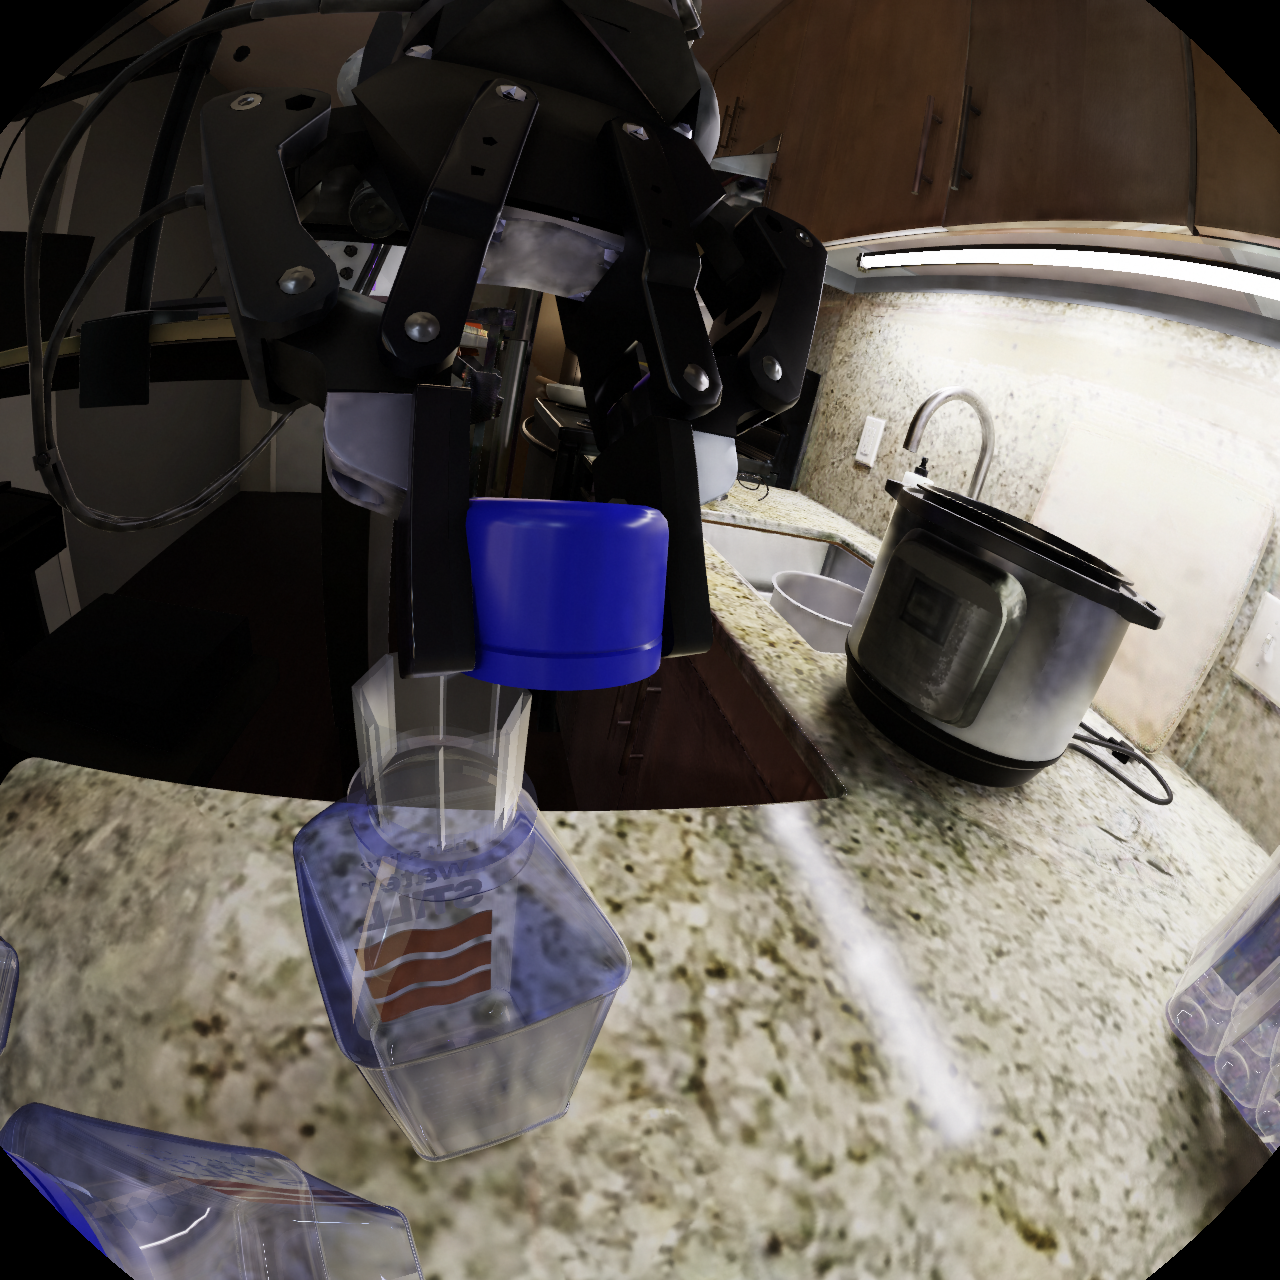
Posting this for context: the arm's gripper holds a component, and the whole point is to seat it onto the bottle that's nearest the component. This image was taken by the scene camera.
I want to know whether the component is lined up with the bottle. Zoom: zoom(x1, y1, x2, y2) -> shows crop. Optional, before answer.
zoom(240, 260, 870, 890)
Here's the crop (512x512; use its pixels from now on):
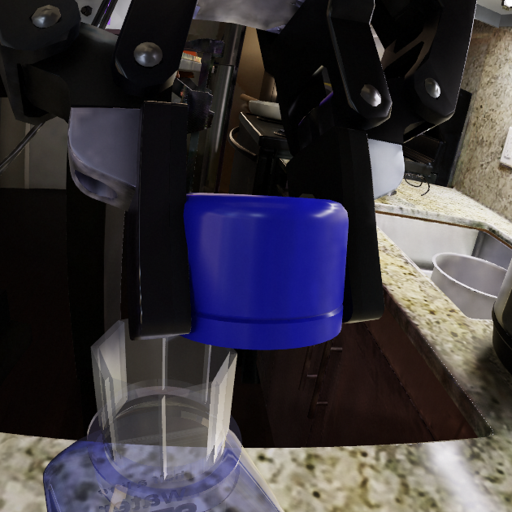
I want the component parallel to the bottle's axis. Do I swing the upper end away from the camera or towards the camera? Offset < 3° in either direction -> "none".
towards
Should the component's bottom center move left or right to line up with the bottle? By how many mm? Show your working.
Bottom at [254, 321], bottle at [163, 350]
Gap along the axis ≈ 4.8 mm
Pushed straight on, it lands at [251, 342]
Its miss has a component of 86.7 px right
Scale that way ≈ 5.5 px/mm
Offset = 86.7 / 5.5 = 15.8 mm
Answer: left, 15.8 mm
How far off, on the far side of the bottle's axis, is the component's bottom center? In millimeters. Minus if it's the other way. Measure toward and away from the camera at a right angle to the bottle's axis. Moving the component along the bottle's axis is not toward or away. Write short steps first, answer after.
Bottom at [254, 321], bottle at [163, 350]
Gap along the axis ≈ 4.8 mm
Pushed straight on, it lands at [251, 342]
Its miss has a component of 15.3 px away from the camera
Scale that way ≈ 3.1 px/mm
Offset = 15.3 / 3.1 = 4.9 mm
Answer: 4.9
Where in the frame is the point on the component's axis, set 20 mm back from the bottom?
[259, 209]
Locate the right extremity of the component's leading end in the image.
[338, 322]
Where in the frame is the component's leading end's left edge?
[167, 319]
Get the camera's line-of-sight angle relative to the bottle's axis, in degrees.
55°
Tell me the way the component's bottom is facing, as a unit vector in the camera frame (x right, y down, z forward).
[-0.07, 0.97, 0.24]
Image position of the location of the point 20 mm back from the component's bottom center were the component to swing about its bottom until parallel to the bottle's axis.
[271, 215]
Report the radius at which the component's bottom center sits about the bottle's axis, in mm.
16.5 mm
